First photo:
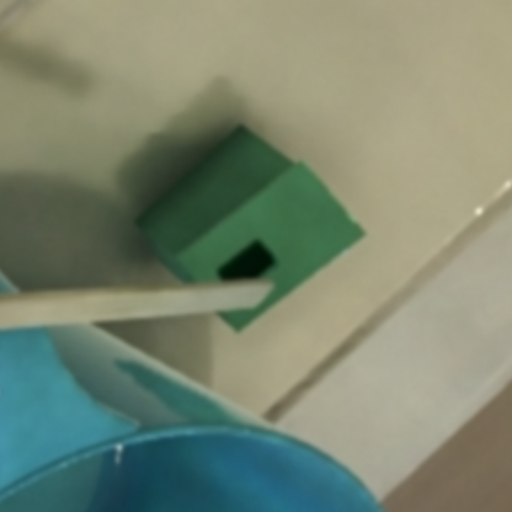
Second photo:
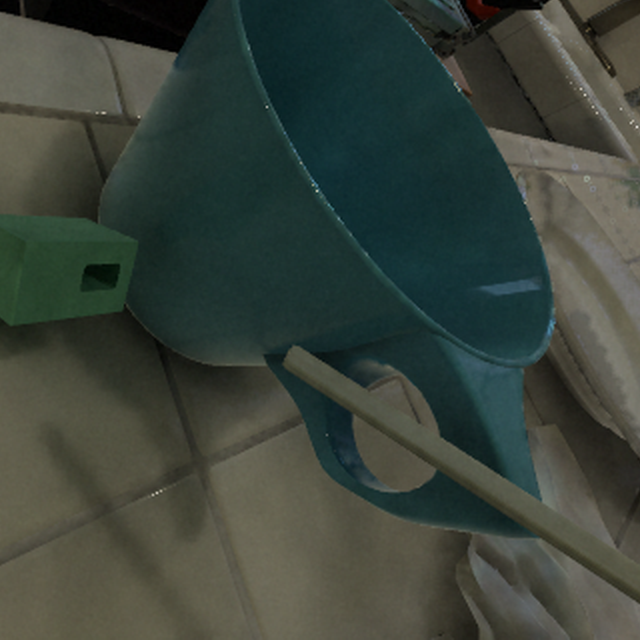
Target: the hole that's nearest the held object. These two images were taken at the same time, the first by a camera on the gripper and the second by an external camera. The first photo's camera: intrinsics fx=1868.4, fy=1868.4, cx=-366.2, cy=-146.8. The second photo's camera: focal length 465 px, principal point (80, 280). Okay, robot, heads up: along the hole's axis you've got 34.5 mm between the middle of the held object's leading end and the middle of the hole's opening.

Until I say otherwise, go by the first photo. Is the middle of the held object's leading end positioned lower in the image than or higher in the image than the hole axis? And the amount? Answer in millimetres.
lower, 2.9 mm

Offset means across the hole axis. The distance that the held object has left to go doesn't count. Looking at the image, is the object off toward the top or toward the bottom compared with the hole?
It's off toward the bottom of the image.

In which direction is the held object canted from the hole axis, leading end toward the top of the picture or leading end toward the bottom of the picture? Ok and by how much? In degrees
0°

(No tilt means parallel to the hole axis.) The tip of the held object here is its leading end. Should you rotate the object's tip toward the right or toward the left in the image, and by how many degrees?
Toward the left, 27°

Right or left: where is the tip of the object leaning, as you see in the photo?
right

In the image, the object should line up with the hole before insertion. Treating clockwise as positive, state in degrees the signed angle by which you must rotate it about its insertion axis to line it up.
+9°

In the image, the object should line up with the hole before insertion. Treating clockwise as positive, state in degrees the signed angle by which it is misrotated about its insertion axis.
-9°

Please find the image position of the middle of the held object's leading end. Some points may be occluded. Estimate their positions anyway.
(262, 292)

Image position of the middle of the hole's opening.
(247, 267)

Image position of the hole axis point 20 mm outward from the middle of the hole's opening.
(254, 269)

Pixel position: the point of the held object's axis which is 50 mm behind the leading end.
(84, 303)

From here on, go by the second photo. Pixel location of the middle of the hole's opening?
(100, 277)

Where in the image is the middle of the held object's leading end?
(287, 354)

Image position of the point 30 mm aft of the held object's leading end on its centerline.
(545, 524)

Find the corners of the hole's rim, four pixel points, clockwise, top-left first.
(84, 264), (121, 263), (115, 289), (79, 292)

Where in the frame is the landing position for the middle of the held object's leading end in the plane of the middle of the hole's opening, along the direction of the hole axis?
(110, 264)

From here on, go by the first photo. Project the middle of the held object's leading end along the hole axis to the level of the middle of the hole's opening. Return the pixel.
(250, 286)
